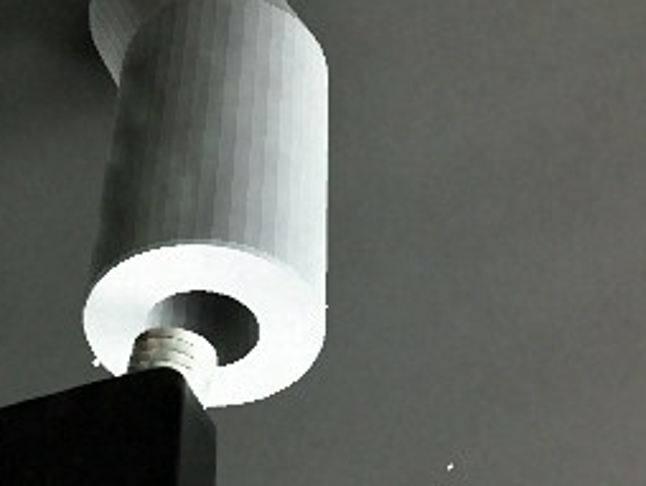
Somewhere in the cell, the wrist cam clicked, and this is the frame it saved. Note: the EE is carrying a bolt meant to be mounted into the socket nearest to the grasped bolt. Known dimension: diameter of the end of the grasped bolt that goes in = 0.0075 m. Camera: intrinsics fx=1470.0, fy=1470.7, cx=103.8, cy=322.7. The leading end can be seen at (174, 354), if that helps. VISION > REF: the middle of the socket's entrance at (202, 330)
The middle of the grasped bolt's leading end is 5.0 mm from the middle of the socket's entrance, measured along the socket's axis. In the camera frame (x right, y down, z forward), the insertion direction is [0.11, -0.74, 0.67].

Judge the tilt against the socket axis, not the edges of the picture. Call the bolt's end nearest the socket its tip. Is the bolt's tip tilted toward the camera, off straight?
Yes.
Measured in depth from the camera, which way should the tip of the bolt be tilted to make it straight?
Away from the camera
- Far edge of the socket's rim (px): (198, 367)
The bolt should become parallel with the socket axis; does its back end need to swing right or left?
Right
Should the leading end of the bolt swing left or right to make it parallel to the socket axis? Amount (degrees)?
Left, 7°
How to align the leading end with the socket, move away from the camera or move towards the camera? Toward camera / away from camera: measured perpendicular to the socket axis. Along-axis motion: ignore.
Away
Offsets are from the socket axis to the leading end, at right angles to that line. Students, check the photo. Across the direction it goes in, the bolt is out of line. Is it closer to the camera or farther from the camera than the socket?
Closer
